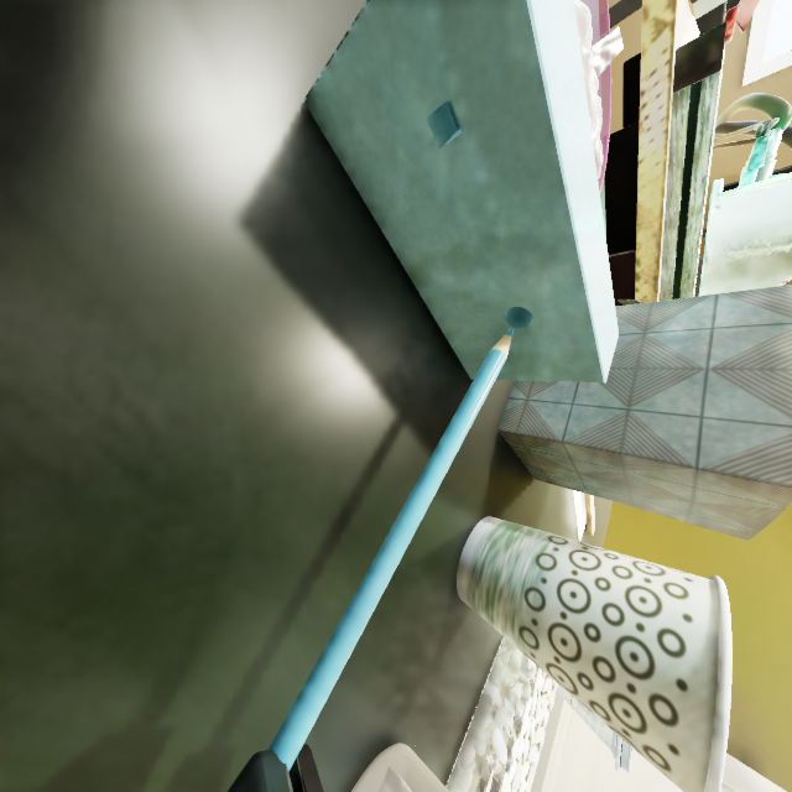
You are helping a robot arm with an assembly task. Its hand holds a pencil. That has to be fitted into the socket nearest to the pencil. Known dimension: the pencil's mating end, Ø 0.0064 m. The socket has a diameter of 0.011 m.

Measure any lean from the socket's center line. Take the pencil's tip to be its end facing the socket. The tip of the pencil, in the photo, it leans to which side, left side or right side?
right

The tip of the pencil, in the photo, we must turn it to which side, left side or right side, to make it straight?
left

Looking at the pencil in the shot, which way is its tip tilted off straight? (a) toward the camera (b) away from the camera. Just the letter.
a
